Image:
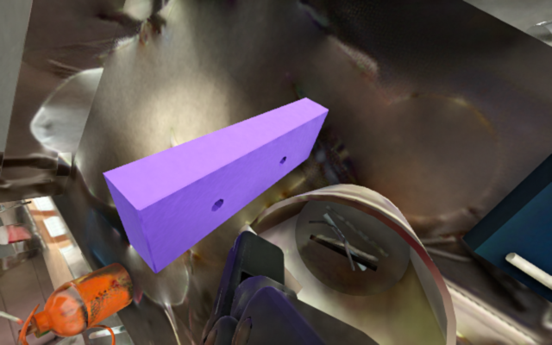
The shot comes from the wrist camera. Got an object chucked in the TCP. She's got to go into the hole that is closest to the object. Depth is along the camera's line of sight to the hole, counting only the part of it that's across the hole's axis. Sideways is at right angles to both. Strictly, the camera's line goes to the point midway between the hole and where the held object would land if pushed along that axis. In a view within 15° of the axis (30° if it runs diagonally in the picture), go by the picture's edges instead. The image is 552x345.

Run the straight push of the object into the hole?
No. Swing the object's tail end 7 degrees toward the top of the picture and 5 degrees nearer to the camera, pivoting on its leading end. Shift the object 1.8 mm nearer to the camera. Then slide it straight in.
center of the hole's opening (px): (217, 205)
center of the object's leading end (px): (242, 228)
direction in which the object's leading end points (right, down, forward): [-0.69, -0.67, 0.29]
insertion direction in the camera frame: [-0.77, -0.55, 0.33]
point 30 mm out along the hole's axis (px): (263, 245)
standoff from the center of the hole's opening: 16.9 mm
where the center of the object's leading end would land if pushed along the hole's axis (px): (218, 206)
